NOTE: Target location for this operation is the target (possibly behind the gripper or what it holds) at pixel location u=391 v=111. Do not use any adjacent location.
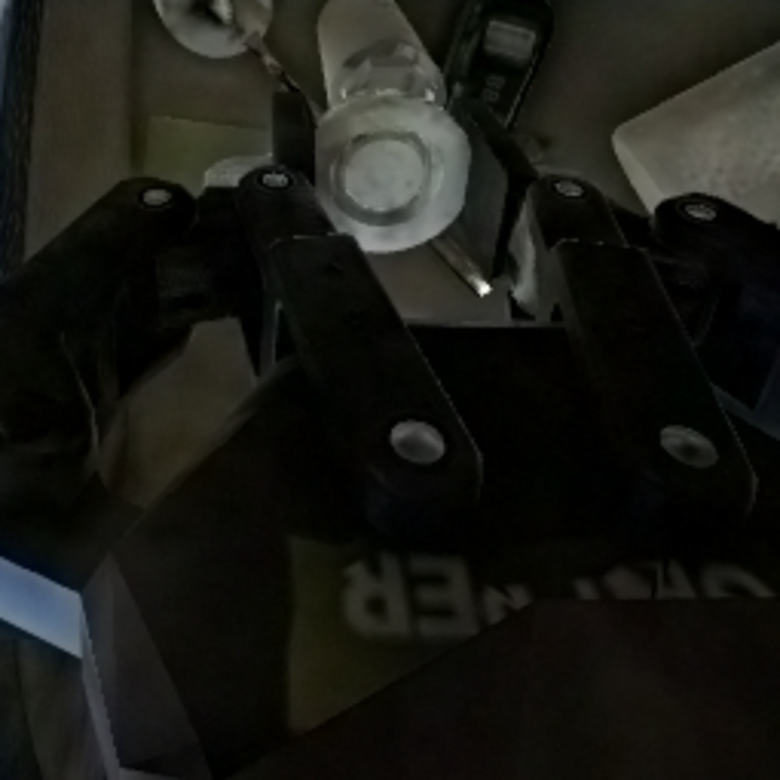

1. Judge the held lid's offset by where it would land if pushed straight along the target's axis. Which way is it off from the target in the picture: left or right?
Left
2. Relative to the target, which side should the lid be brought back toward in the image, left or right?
Right
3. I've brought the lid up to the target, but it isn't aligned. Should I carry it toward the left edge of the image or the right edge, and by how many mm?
The right edge, 5.9 mm
